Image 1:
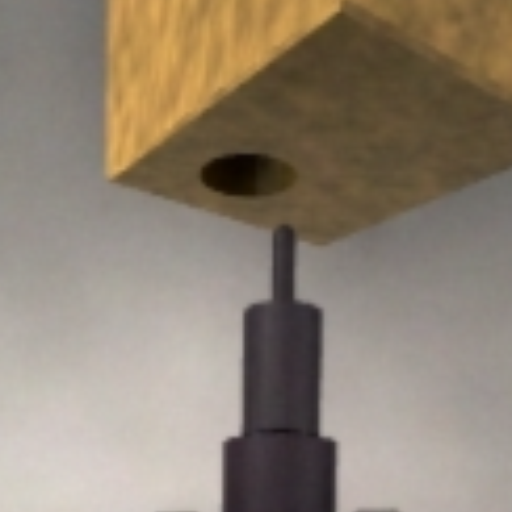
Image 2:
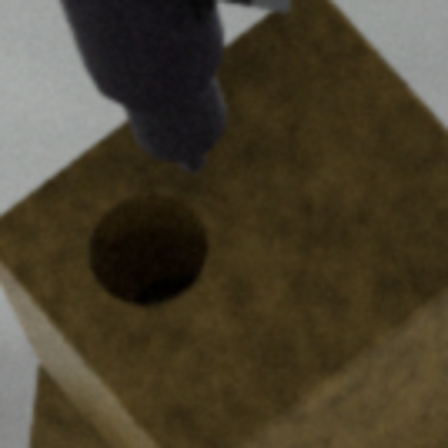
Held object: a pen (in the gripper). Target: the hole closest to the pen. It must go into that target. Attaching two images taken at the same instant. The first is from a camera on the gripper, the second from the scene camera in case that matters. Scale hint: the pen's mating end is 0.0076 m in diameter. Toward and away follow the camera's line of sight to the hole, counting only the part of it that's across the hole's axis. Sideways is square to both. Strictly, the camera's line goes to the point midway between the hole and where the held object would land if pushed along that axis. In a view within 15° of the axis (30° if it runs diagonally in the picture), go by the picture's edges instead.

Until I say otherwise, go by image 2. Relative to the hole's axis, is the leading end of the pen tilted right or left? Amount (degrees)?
1° left

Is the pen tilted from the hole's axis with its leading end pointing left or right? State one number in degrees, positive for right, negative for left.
-1

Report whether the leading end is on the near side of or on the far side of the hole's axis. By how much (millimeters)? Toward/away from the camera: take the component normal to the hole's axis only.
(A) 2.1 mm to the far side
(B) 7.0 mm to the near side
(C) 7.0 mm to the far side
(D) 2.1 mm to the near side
A

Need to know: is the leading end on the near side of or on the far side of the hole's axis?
Far side
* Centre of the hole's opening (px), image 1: (248, 176)
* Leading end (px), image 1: (284, 225)
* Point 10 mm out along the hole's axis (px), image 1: (246, 279)
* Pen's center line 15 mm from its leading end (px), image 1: (281, 384)
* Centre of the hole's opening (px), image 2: (148, 249)
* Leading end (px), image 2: (195, 165)
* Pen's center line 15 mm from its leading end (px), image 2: (166, 80)
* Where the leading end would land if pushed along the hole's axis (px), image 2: (208, 199)
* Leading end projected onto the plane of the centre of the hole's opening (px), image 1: (286, 152)
